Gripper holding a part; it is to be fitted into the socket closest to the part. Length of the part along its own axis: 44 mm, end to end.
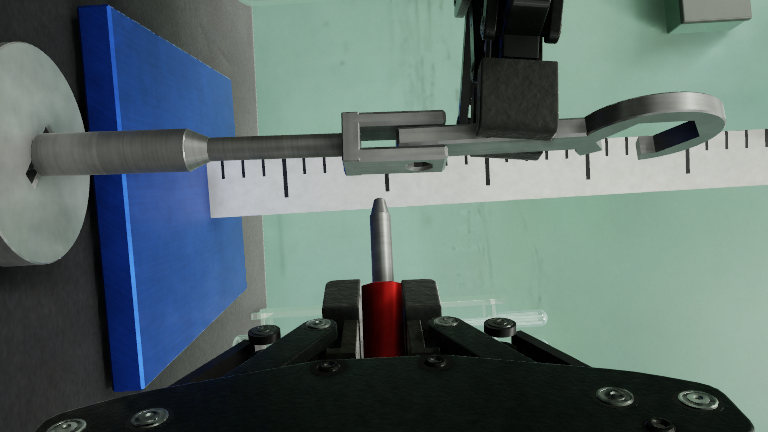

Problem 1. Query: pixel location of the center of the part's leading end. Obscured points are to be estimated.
x=379, y=199
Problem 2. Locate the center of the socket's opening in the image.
x=419, y=166
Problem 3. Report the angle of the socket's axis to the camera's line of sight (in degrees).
71°
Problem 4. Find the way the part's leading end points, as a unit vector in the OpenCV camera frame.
[-0.04, -0.94, 0.35]
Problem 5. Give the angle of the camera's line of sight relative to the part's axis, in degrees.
68°
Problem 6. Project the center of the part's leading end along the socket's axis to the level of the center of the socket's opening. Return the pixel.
x=378, y=161
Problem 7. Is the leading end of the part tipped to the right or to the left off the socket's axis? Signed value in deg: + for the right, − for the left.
-1
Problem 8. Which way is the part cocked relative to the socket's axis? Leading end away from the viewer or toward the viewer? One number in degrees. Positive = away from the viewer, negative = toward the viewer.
6
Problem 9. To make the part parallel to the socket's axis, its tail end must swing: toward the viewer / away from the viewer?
Away
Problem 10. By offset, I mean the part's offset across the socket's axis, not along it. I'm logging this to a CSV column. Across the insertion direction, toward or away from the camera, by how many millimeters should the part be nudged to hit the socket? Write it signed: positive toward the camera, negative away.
-5
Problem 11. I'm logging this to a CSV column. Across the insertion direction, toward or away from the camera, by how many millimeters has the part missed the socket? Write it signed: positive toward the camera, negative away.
5
